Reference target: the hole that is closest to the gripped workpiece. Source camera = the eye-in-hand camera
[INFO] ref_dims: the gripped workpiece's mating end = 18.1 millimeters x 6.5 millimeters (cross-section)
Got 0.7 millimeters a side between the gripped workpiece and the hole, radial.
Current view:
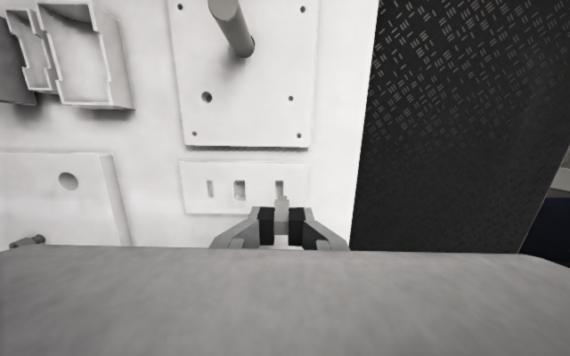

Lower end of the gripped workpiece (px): (282, 207)
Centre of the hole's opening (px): (279, 191)
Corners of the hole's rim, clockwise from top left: (274, 180), (283, 181), (283, 202), (274, 201)
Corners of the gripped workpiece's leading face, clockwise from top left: (277, 195), (286, 195), (286, 217), (277, 217)
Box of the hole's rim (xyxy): [274, 180, 283, 202]
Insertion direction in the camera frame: [0.00, -0.24, 0.97]
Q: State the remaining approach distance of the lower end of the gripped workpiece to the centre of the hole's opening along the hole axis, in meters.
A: Hard to tell from this far: probably 0.023 to 0.040 m. A closer look would help.
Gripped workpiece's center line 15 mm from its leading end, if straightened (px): (281, 216)
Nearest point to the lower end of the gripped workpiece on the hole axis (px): (277, 206)
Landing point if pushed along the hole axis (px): (282, 191)
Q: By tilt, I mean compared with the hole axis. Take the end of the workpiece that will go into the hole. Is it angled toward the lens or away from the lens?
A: Toward the lens
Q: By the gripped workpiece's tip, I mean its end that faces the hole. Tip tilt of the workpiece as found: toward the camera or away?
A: As found, the tip is tilted 5° toward the camera.
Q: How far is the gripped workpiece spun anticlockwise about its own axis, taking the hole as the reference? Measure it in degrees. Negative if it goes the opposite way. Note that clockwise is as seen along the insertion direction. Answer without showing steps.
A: 0
